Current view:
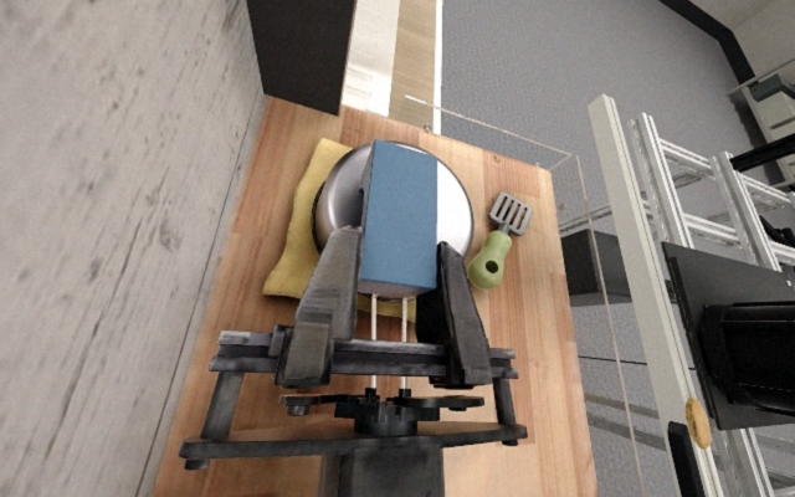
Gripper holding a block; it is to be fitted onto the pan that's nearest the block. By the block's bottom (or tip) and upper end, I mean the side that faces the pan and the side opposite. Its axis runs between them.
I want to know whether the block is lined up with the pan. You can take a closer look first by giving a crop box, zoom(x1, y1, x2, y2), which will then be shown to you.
zoom(100, 47, 550, 497)
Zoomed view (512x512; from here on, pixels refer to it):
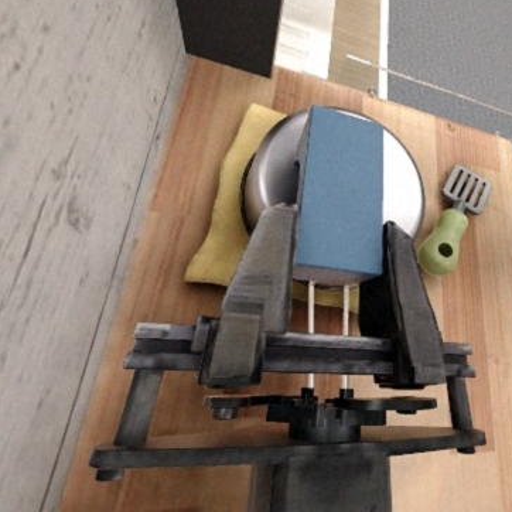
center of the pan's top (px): (349, 181)
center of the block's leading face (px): (322, 213)
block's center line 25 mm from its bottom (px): (341, 189)
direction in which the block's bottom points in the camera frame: [-0.33, 0.29, 0.90]
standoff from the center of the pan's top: 1 mm
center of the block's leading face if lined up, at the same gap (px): (350, 179)
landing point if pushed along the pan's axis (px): (321, 214)
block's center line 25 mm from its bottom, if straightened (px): (340, 190)

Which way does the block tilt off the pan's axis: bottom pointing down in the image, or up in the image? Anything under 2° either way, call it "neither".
neither

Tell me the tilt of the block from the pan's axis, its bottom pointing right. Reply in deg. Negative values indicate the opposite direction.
-0.5

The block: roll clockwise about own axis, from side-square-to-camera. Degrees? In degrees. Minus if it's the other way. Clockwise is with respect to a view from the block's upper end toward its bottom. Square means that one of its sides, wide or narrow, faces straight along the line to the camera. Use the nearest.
-31.3

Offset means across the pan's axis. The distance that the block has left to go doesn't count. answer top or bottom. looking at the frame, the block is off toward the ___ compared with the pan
bottom
